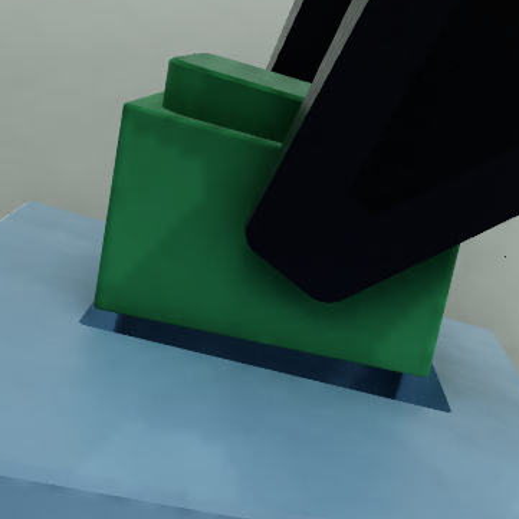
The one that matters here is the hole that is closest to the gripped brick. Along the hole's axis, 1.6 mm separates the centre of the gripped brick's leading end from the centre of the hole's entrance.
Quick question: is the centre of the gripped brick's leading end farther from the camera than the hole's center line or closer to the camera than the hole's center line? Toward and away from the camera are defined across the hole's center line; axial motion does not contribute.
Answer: farther
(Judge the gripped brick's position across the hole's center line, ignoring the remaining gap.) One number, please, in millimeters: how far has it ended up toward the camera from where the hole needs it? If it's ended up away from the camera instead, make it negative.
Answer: -1.7 mm
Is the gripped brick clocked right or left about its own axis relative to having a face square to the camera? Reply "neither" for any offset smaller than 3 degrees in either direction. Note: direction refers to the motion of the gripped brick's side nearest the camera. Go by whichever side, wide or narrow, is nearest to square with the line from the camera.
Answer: neither
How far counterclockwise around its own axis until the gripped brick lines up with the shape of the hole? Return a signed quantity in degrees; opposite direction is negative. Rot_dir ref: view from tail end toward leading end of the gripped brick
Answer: 3
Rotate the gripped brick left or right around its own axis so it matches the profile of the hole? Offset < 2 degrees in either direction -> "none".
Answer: right
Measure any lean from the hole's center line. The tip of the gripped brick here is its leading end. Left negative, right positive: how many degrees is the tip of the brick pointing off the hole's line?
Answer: 3°
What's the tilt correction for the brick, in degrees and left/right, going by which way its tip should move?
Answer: 3° left
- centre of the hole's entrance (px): (281, 324)
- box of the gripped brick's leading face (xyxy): [91, 244, 428, 379]
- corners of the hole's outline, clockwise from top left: (132, 246), (417, 324), (452, 413), (77, 323)
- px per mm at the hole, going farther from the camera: 2.3
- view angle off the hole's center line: 75 degrees
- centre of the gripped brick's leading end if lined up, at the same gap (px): (285, 311)
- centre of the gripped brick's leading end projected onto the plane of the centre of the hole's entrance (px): (277, 319)
